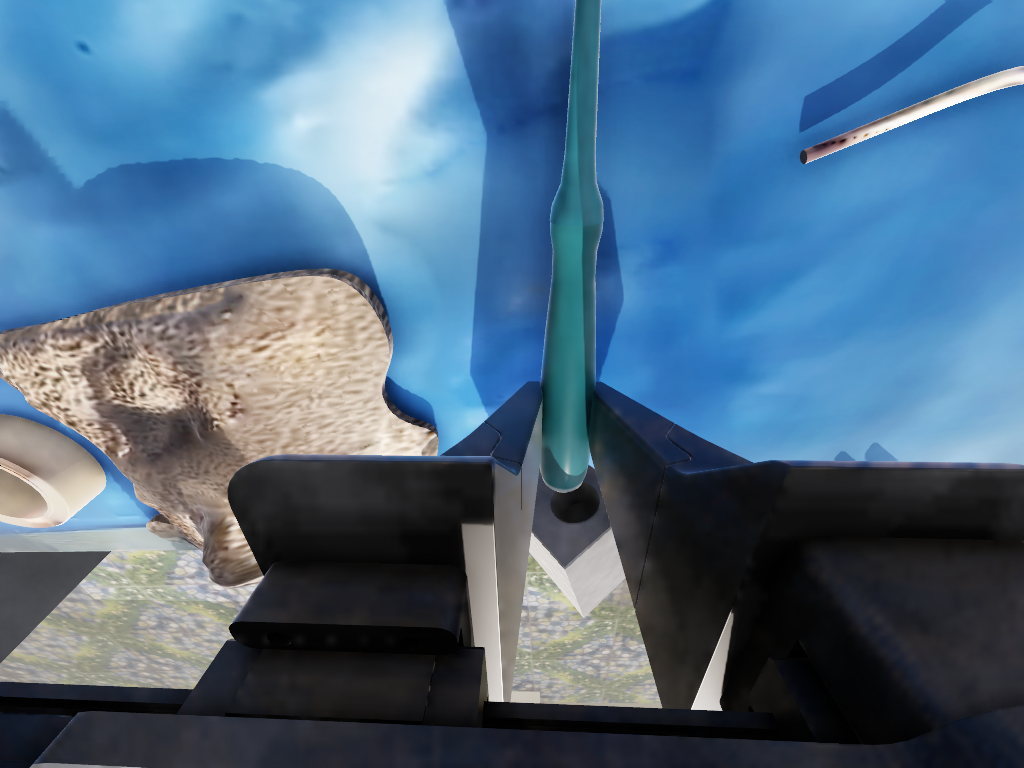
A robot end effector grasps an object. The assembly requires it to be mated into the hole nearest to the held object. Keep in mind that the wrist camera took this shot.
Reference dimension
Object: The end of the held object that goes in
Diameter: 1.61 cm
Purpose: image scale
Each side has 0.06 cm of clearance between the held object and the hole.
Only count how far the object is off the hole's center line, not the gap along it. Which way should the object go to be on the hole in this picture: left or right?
right
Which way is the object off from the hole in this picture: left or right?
left
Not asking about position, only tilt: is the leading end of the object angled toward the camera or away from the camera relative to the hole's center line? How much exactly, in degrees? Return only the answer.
Away, 3°
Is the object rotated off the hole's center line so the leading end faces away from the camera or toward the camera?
Away
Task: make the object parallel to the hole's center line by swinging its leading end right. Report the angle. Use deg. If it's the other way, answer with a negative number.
14
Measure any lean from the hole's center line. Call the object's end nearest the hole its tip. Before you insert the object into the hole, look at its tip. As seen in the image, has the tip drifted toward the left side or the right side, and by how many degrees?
The left side, 14 degrees
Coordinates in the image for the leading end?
(562, 479)
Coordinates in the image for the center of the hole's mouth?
(574, 501)
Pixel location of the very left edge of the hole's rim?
(550, 508)
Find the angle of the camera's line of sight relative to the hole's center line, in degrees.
38°
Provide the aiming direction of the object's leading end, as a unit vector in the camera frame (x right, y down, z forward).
[0.04, 0.82, 0.57]
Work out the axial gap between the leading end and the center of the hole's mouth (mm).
12.5 mm
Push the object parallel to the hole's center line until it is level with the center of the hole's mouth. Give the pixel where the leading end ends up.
(570, 503)
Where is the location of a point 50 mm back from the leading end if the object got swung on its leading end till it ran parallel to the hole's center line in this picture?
(521, 354)
